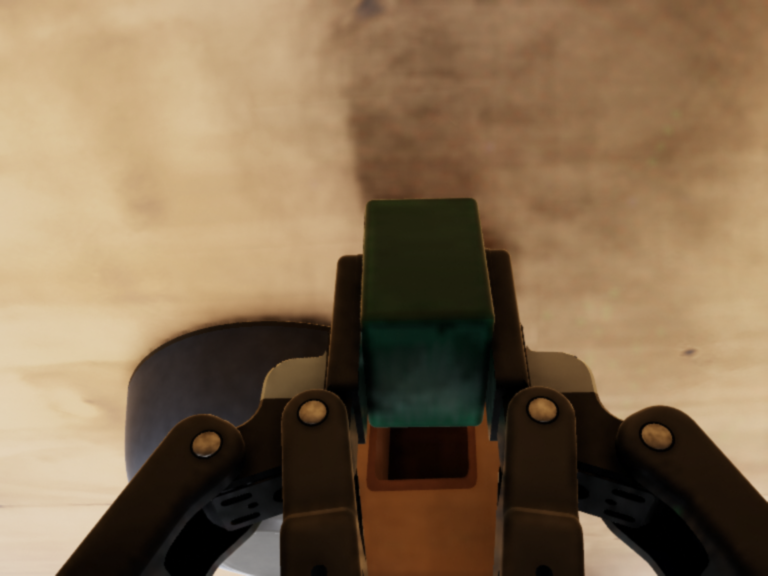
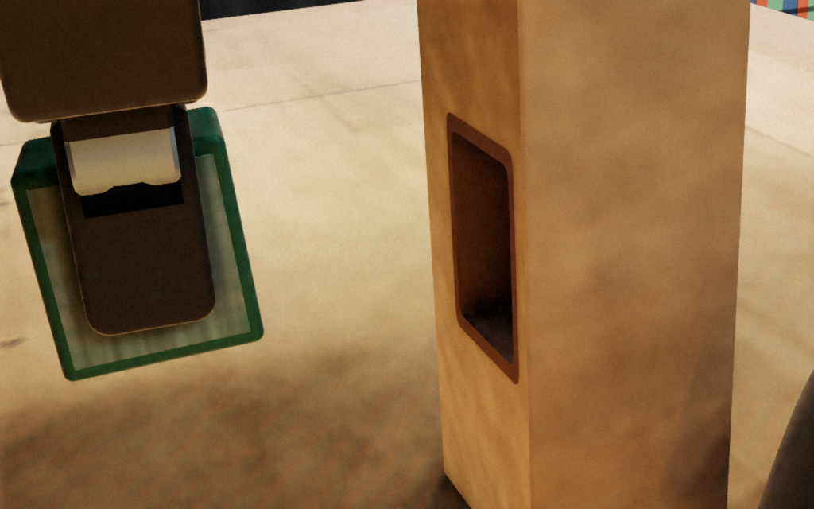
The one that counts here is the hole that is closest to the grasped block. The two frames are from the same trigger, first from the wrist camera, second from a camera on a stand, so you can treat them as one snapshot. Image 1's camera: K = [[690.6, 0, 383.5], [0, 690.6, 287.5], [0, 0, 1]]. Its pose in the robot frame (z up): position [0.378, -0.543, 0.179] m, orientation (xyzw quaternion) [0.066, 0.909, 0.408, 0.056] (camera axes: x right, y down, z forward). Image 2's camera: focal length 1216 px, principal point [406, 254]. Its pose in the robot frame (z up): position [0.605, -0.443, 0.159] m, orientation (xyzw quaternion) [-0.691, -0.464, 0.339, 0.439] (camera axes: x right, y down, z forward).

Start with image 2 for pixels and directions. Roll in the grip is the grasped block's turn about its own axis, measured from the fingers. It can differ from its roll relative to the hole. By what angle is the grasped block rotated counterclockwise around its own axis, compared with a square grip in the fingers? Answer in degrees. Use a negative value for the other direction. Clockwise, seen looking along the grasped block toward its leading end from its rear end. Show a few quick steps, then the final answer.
Across its leading end, its midline runs from [218, 118] to [259, 315]
Square in the fingers, that would run from [219, 118] to [259, 315]
So it's rolled about 1° counterclockwise
Final answer: 1
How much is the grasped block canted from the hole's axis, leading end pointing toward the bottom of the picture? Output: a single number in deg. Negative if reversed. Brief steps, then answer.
Leading end at [240, 220]
30 mm back along its center line: [75, 253]
If it were straight, that would be at [73, 250]
The difference has a component of 3.3 px toward the bottom of the picture
At about 5.61 px/mm, that's 3.3 / 5.61 = 0.6 mm
Its rear end leans asin(0.6 / 30) = 1° that way, so its leading end points toward the top of the picture
Final answer: -1
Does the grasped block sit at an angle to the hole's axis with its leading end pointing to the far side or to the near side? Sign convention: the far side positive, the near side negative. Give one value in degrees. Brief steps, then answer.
If it were straight, the grasped block would be seen about 80° from end-on
It's seen about 89° from end-on
Its rear end leans 89 - 80 = 9° to the far side, so its leading end points to the near side
Final answer: -9
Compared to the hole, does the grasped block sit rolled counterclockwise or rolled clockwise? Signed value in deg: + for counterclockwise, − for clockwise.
3
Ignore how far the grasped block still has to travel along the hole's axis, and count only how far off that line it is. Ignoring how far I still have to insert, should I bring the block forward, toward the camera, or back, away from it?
I should bring it forward.
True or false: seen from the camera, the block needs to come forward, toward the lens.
True
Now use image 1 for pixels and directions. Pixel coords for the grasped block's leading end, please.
[422, 362]
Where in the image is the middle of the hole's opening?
[421, 417]
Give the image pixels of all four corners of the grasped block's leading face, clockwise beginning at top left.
[372, 306], [468, 304], [483, 429], [368, 430]
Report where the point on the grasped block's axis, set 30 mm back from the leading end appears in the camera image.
[424, 272]
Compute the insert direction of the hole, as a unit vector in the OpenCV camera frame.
[0.17, 0.66, 0.73]
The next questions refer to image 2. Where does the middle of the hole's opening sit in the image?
[481, 246]
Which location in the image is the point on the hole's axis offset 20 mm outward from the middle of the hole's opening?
[384, 265]
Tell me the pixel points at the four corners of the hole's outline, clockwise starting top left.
[450, 128], [507, 167], [514, 368], [459, 313]
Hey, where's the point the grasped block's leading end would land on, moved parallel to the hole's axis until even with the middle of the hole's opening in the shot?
[467, 179]
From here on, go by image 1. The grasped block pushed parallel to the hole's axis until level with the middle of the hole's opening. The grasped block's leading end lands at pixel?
[442, 452]
